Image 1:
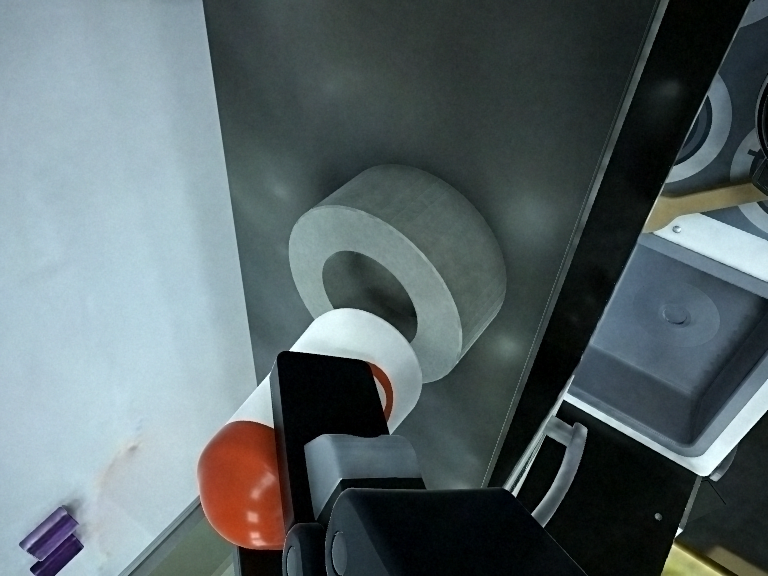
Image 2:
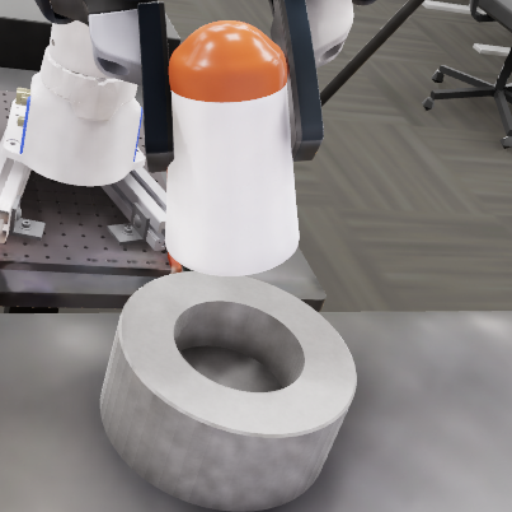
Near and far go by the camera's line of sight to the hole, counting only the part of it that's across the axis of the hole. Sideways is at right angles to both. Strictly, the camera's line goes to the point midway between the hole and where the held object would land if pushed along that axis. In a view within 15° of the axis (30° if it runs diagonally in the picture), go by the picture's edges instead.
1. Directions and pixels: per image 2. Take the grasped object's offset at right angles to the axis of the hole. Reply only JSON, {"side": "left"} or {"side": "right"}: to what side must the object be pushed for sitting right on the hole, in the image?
{"side": "right"}

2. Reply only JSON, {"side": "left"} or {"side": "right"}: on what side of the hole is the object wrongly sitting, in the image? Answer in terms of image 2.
{"side": "left"}

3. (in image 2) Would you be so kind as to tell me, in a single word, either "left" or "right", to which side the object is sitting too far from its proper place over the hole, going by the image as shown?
left

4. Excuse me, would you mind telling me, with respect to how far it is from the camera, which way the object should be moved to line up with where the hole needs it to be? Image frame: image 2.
Nearer the camera

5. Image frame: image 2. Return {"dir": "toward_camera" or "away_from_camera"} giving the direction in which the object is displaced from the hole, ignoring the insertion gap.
{"dir": "away_from_camera"}

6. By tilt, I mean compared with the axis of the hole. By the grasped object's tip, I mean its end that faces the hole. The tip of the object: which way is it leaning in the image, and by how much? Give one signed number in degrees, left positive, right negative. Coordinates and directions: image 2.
-16°

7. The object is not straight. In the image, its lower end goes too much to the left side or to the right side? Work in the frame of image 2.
right
